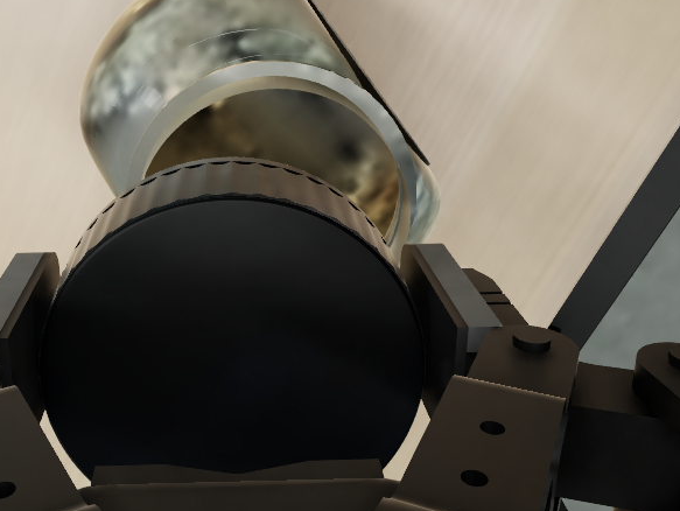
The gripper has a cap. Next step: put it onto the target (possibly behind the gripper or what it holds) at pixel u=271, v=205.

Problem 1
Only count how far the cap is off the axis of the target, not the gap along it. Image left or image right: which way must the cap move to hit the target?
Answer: Image right
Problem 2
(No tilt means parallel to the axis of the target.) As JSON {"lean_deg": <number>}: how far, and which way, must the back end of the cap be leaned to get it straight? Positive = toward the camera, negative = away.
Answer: {"lean_deg": -4}
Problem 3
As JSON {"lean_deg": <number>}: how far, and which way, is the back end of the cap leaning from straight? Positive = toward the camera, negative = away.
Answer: {"lean_deg": 4}
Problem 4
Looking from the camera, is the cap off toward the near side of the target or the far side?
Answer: Far side
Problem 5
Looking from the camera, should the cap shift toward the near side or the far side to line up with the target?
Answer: Near side
